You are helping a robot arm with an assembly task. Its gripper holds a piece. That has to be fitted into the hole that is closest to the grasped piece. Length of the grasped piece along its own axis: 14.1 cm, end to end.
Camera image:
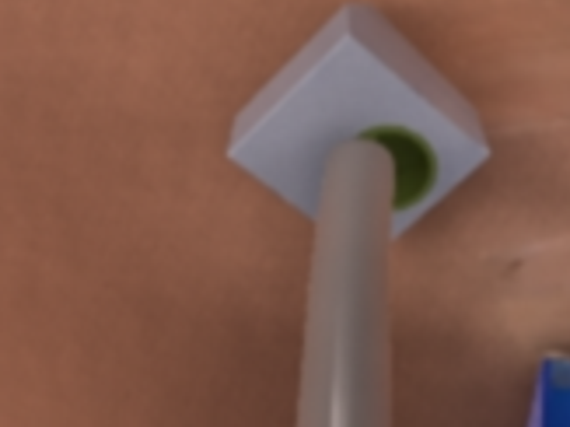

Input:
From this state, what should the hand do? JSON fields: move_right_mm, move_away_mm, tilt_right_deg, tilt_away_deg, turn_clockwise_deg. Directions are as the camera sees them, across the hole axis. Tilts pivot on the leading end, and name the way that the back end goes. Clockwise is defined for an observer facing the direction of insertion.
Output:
{"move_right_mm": 7.2, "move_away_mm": 8.6, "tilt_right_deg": 6, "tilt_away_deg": -14, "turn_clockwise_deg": 0}
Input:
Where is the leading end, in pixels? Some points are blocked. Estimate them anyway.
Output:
(360, 160)
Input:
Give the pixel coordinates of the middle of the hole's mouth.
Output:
(388, 170)
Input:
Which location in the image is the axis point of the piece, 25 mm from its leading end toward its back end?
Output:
(355, 233)
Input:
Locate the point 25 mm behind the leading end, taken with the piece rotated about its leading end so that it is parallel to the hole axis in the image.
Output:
(364, 213)
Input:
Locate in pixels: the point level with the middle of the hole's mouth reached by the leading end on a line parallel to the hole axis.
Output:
(359, 146)
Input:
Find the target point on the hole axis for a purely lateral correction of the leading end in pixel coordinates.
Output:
(390, 184)
